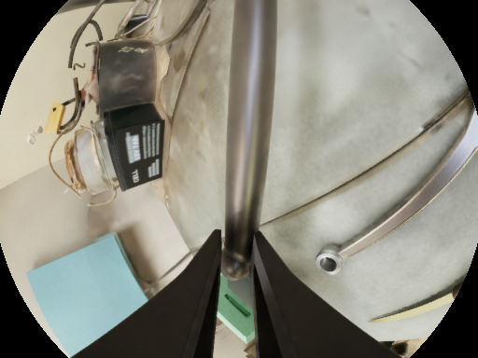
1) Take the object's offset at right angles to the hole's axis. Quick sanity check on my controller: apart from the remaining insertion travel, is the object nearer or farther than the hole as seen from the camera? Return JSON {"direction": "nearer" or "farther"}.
{"direction": "nearer"}
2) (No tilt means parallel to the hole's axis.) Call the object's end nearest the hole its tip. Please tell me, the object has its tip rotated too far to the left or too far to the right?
Too far to the left.
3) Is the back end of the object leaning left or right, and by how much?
Right, 5.2°
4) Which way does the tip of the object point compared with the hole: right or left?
Left
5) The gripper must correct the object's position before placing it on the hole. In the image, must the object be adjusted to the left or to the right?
To the left
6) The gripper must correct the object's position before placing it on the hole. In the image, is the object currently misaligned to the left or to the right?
To the right
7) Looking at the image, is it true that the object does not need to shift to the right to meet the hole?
Yes
